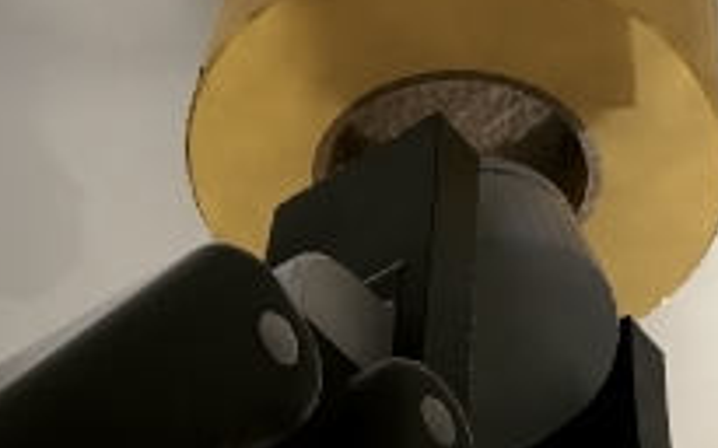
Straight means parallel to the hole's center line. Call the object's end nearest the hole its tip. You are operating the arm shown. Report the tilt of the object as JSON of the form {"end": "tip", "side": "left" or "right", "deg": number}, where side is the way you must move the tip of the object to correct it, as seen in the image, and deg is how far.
{"end": "tip", "side": "right", "deg": 14}

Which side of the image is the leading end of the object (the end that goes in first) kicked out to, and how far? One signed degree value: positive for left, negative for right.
14°

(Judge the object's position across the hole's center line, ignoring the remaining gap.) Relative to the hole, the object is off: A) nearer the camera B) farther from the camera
A

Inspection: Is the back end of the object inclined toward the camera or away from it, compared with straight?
The back end is inclined 13° toward the camera.

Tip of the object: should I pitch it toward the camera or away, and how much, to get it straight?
Toward, 13°
